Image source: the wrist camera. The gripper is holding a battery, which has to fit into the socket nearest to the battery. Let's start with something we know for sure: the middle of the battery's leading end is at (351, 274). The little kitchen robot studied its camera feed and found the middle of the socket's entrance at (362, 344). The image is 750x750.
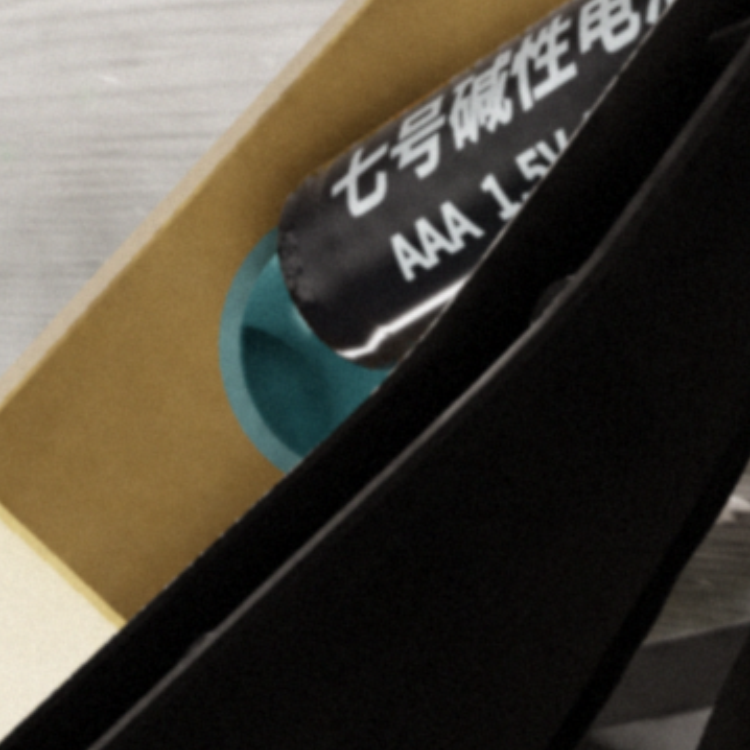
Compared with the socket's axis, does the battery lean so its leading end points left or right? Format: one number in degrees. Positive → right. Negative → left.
-23.1

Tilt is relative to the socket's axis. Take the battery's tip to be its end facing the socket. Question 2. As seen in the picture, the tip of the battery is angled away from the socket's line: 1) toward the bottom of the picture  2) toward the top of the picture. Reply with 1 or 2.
1

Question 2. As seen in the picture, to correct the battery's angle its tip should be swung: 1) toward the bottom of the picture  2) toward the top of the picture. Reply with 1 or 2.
2

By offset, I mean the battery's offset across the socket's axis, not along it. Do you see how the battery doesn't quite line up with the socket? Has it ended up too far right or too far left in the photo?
It's ended up too far left.

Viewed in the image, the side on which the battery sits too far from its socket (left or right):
Left

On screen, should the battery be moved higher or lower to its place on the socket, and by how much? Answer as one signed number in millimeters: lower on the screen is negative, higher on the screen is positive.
-2.6 mm

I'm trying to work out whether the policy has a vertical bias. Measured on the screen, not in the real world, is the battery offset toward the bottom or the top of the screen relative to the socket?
Top
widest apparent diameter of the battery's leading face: 217 px
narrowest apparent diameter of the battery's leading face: 147 px
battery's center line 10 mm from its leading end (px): (489, 187)
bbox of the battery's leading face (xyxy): [267, 175, 432, 377]
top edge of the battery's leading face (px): (340, 176)
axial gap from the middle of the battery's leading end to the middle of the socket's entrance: 3.1 mm
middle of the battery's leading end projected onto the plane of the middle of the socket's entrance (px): (334, 287)
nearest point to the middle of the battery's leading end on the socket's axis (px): (381, 332)
